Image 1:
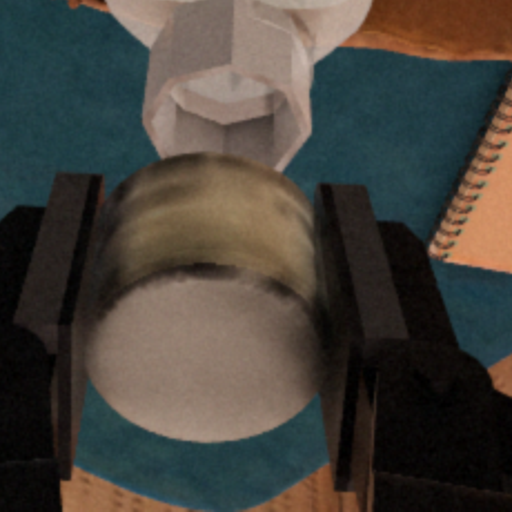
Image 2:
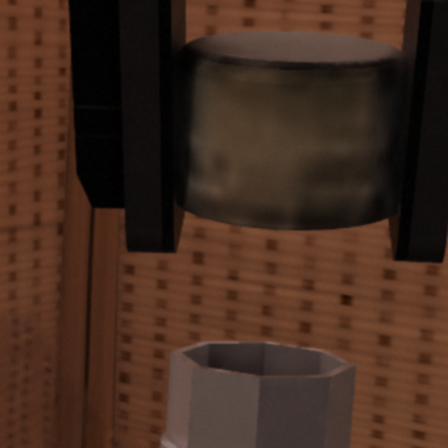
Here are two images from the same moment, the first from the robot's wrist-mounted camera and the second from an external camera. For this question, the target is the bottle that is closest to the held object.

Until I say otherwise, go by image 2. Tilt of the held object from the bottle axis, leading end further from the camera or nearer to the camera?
Further
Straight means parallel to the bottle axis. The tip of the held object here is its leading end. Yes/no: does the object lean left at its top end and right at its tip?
yes
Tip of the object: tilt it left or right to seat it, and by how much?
Left by 2°
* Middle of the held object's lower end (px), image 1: (207, 245)
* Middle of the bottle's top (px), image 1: (226, 127)
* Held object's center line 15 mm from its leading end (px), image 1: (207, 323)
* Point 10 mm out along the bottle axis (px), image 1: (224, 174)
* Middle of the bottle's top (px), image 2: (262, 358)
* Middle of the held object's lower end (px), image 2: (287, 198)
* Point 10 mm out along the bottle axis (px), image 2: (267, 289)
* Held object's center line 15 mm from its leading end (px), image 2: (291, 92)
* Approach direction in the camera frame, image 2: [-0.06, 0.98, 0.17]
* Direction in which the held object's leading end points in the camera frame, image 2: [-0.03, 0.94, 0.34]
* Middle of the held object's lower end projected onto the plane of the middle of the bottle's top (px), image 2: (277, 358)
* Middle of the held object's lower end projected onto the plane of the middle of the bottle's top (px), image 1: (212, 129)
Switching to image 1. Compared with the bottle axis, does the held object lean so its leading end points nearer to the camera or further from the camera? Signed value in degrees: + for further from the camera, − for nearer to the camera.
10
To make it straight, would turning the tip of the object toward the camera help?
Yes
